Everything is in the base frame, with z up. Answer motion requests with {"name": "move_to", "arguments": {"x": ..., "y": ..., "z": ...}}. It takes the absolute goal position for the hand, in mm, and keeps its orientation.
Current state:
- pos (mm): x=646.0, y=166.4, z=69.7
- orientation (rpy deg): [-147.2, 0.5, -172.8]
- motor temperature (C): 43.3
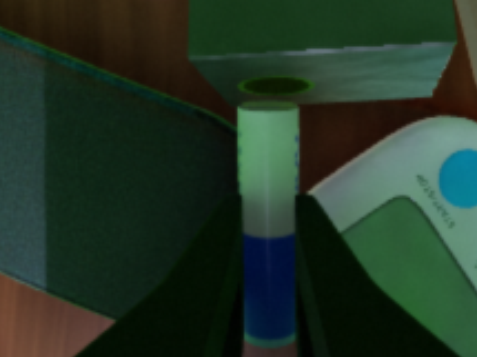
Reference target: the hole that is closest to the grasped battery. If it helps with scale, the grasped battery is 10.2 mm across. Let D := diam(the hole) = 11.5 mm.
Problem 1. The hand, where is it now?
x=646.0, y=166.4, z=69.7
